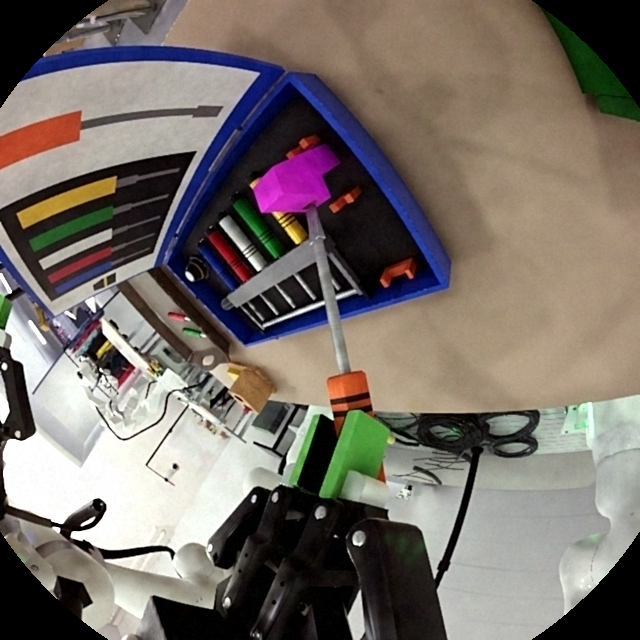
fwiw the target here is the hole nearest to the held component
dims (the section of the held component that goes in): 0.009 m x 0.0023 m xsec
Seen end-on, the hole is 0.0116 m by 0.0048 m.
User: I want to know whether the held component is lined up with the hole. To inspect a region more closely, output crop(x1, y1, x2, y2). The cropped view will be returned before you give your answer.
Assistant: crop(260, 160, 360, 260)
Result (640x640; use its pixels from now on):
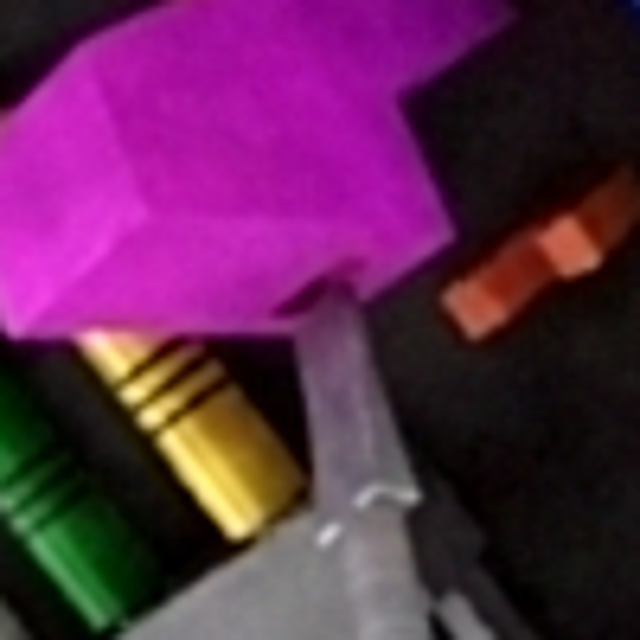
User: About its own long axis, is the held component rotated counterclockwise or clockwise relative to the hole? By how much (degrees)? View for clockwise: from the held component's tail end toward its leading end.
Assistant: Hard to tell from this view: somewhere between 13° clockwise and 19° counterclockwise. A closer look or another angle would help.
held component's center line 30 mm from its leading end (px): (378, 559)
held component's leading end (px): (322, 304)
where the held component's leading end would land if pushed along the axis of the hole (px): (316, 289)
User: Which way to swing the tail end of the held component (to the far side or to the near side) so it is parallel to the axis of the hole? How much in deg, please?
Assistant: far side, 20°
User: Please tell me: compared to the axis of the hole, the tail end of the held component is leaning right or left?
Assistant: left
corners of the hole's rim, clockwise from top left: (264, 316), (343, 257), (377, 260), (298, 317)
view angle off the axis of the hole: 69°
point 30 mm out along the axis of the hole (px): (430, 568)
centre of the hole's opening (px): (320, 288)
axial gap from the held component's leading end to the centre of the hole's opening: 1.6 mm
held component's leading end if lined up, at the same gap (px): (325, 302)
